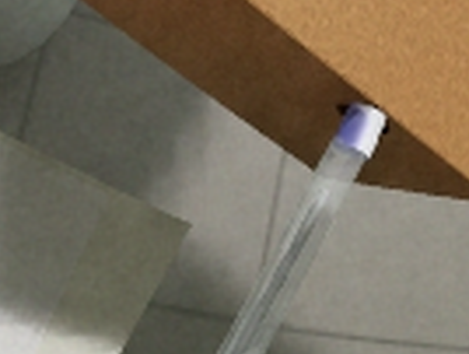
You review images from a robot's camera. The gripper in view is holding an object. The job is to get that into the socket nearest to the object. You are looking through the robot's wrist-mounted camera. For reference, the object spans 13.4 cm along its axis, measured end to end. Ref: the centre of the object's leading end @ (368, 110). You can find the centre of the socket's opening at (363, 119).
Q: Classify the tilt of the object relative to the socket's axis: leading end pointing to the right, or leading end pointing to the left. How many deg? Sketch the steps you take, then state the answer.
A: Leading end at (368, 110)
50 mm back along its center line: (248, 341)
If it were straight, that would be at (249, 341)
The difference has a component of 1.6 px to the left
At about 5.52 px/mm, that's 1.6 / 5.52 = 0.3 mm
Its tail end leans asin(0.3 / 50) = 0° that way
Final answer: 0 deg
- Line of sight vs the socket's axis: 73 deg
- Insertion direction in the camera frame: [0.45, -0.80, 0.40]
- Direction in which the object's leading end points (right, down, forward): [0.45, -0.79, 0.42]
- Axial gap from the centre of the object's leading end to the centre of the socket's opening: 0.0 mm
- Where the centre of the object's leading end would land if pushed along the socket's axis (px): (368, 110)
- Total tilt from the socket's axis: 1 deg
